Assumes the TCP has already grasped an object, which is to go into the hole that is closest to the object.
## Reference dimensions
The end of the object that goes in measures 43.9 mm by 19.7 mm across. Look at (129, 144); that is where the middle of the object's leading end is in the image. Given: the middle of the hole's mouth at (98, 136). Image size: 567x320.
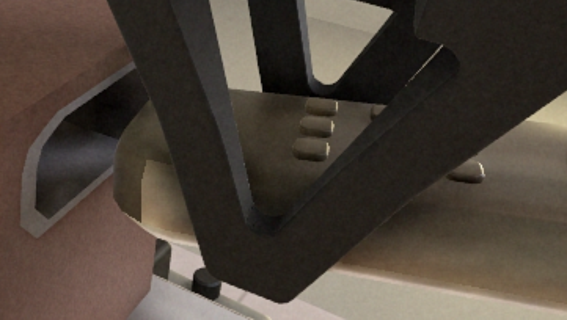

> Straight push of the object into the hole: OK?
No. Swing the object's back end 11 degrees down in the image and 6 degrees towards the camera, pivoting on its leading end. Twist it 4 degrees counterclockwise, as seen from its back end. Then slide it straight in.

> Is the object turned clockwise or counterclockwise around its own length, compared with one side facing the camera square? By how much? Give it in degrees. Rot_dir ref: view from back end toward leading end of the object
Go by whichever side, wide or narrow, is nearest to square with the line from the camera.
Counterclockwise, 25 degrees

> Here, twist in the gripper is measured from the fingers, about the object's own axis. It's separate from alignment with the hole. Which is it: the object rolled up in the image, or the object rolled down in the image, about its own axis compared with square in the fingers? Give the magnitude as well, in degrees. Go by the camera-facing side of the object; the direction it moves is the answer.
Up, 7 degrees
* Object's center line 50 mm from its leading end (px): (393, 181)
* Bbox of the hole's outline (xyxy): [35, 68, 150, 216]
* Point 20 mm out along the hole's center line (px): (187, 167)
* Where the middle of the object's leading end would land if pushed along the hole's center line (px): (100, 134)
